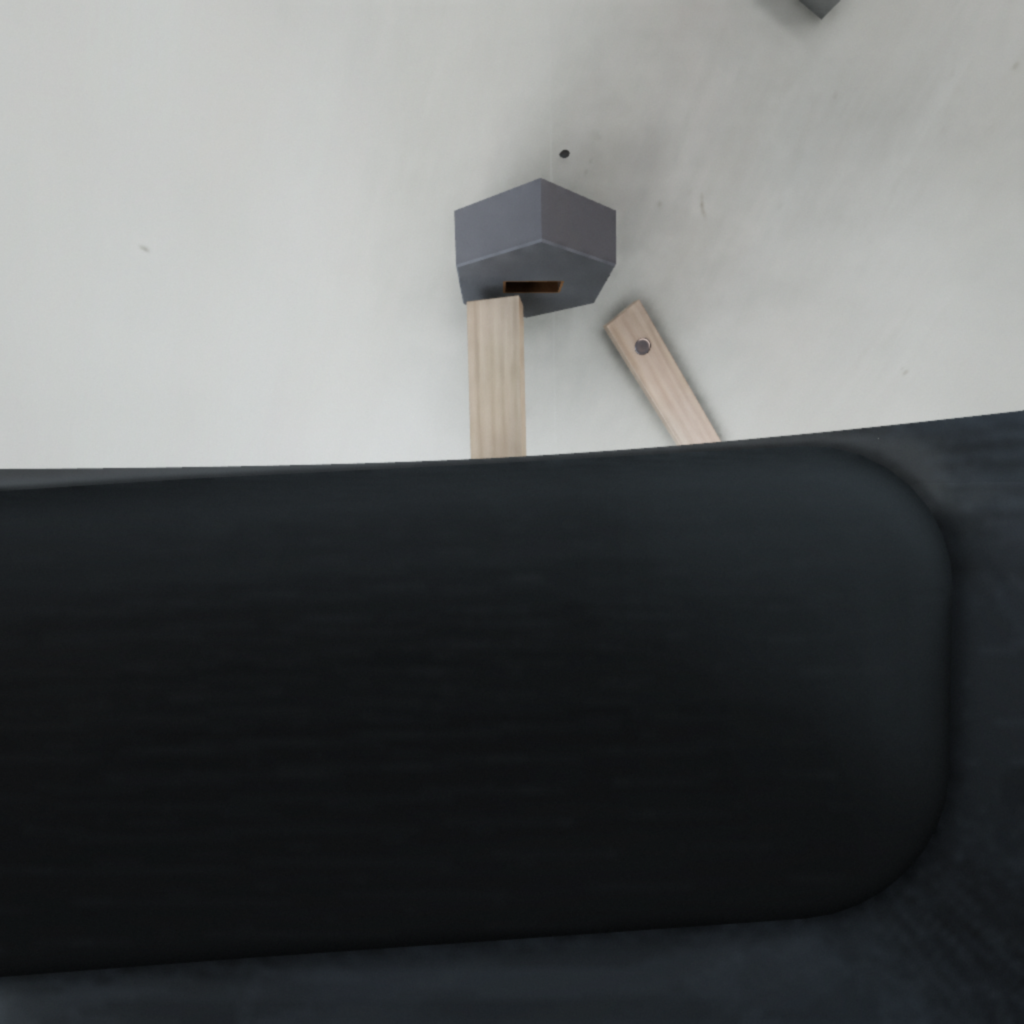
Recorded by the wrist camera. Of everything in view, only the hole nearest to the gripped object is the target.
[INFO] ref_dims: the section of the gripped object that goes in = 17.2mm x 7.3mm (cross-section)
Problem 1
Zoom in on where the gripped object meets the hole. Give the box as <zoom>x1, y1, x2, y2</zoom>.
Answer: <zoom>350, 210, 640, 500</zoom>
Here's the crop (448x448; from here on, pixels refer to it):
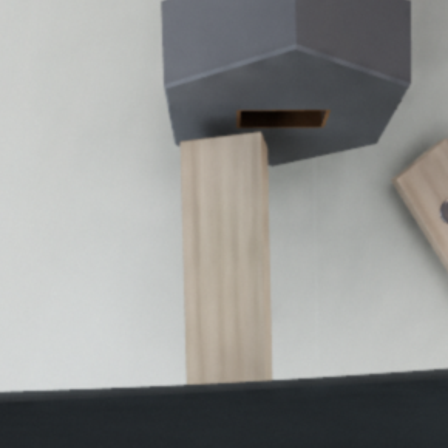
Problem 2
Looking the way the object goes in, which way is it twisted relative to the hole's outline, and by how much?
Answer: Counterclockwise, 14°
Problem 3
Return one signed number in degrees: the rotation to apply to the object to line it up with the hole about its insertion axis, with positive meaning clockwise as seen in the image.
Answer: 14
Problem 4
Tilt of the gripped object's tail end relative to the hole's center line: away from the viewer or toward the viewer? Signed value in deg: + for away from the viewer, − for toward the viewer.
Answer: -3
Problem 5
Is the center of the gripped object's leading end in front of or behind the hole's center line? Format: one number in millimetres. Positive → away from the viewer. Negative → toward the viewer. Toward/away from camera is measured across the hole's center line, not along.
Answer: -4.3
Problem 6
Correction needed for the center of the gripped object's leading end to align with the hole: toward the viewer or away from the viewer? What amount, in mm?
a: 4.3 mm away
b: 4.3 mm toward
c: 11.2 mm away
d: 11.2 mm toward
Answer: a
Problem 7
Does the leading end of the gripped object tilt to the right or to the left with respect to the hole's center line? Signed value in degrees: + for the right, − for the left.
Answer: 0
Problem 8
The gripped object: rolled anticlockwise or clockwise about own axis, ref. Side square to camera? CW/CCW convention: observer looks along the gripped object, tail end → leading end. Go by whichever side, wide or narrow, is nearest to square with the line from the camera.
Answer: anticlockwise
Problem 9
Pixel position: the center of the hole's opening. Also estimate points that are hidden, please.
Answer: [282, 119]
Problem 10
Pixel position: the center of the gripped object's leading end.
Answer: [224, 143]
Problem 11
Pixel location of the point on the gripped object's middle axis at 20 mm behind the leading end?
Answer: [226, 240]
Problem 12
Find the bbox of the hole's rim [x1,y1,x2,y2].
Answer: [239, 110, 326, 127]
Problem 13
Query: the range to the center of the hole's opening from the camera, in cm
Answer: 15.8 cm
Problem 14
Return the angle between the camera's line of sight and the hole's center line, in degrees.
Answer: 67
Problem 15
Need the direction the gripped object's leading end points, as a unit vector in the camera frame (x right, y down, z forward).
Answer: [-0.03, -1.00, -0.03]
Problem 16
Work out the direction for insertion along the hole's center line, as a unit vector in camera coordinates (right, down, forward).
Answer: [-0.02, -1.00, -0.09]
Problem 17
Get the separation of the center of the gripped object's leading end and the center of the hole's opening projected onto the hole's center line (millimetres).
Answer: 6.3
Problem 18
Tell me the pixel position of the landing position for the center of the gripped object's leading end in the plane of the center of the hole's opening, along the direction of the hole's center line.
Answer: [223, 111]
